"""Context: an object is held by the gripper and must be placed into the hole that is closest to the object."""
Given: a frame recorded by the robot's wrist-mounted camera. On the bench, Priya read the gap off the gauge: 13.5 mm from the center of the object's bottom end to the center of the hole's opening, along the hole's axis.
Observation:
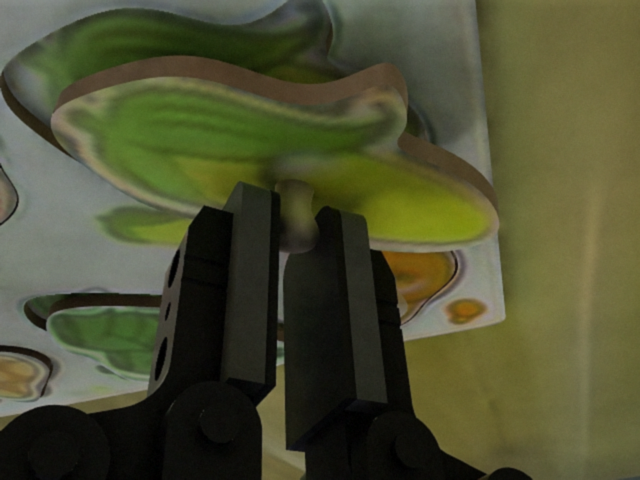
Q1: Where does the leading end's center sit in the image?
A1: [291, 161]

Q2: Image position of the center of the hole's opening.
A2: [231, 117]

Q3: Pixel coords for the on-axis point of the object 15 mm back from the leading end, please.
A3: [281, 235]

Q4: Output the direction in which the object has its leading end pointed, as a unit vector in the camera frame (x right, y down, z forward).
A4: [0.09, -0.89, 0.44]

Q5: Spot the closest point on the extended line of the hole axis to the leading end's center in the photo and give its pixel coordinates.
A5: [232, 172]

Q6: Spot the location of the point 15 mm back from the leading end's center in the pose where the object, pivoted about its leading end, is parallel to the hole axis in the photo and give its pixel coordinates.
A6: [296, 231]

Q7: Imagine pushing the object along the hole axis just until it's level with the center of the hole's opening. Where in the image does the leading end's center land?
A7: [287, 105]

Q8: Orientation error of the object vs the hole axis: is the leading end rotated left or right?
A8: right

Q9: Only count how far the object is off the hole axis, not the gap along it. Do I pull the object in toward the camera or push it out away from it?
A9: Push it out away from the camera, 2.7 mm.

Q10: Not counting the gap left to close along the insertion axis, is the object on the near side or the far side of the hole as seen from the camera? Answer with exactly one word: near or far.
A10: near

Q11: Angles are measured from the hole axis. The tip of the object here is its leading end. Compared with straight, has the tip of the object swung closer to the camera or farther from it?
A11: closer

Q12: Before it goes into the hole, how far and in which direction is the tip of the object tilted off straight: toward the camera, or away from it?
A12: 6° toward the camera
